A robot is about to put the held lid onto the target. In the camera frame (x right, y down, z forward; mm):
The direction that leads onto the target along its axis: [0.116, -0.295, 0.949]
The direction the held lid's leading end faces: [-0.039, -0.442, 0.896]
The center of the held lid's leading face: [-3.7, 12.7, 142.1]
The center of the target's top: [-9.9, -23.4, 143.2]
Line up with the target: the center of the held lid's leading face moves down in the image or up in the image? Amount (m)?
Up, 0.0341 m
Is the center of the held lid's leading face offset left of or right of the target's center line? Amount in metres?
Right, 0.0075 m
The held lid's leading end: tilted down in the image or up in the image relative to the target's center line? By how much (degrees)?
Up, 9°
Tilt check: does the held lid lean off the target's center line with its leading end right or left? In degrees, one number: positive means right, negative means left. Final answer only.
-9
